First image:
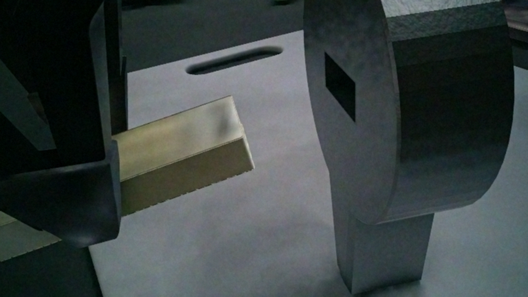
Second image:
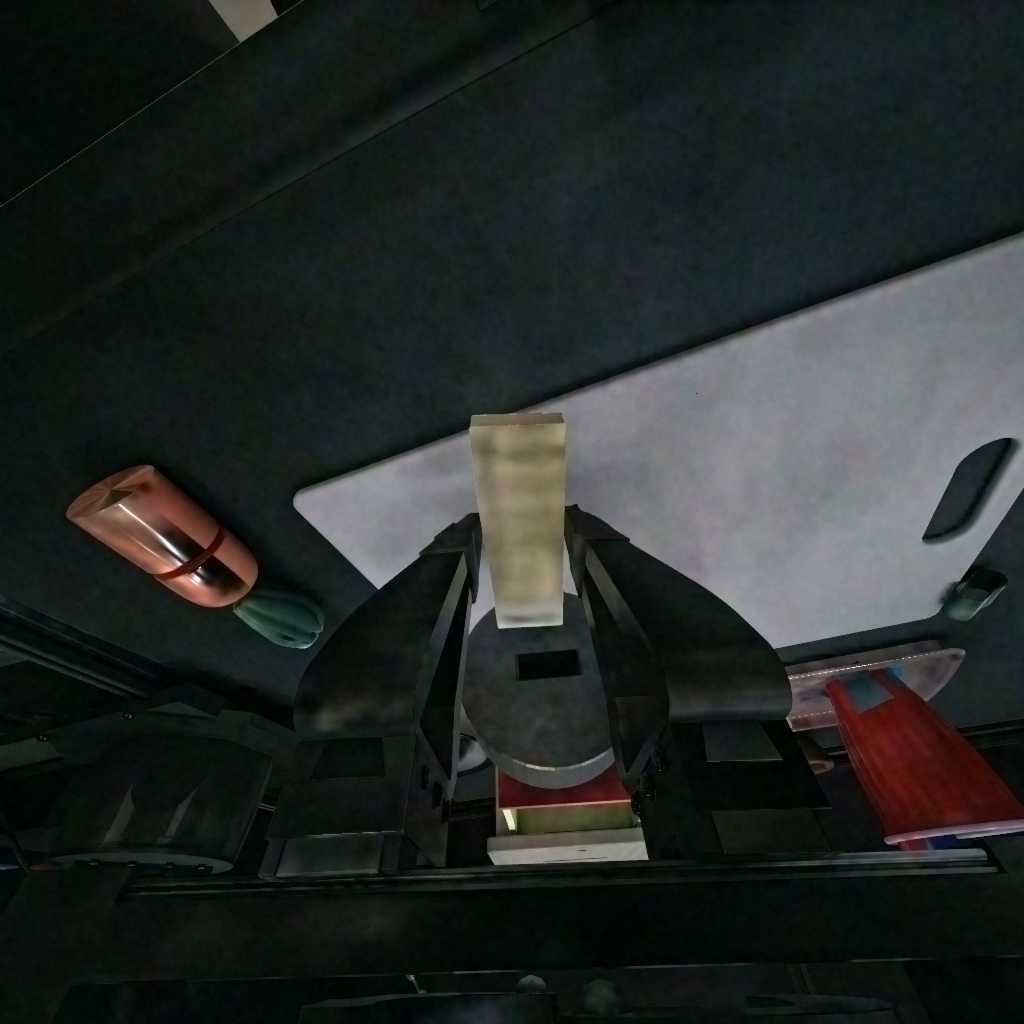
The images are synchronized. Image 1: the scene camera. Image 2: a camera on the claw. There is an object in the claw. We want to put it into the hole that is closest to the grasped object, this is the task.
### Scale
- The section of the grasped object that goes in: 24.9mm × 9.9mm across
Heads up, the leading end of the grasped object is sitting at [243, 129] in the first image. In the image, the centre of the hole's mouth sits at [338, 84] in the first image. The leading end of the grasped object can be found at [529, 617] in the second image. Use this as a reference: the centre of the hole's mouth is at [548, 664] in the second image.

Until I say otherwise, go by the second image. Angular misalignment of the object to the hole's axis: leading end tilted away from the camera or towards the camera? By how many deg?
11° towards
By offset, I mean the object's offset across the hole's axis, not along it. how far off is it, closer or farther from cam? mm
farther, 5.0 mm
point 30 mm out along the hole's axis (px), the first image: [230, 102]
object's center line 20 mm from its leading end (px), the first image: [170, 154]
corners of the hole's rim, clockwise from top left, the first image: [324, 51], [355, 83], [355, 123], [325, 86]
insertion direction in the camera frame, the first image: [0.98, -0.17, 0.12]
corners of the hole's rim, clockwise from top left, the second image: [516, 654], [576, 649], [581, 674], [518, 679]
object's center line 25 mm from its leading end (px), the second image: [526, 567]
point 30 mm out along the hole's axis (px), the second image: [547, 626]
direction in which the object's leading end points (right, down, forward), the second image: [0.07, 0.86, 0.51]
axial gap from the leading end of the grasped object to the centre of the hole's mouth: 28.1 mm
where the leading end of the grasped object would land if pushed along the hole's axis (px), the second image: [532, 653]
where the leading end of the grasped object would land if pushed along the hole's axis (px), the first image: [346, 112]
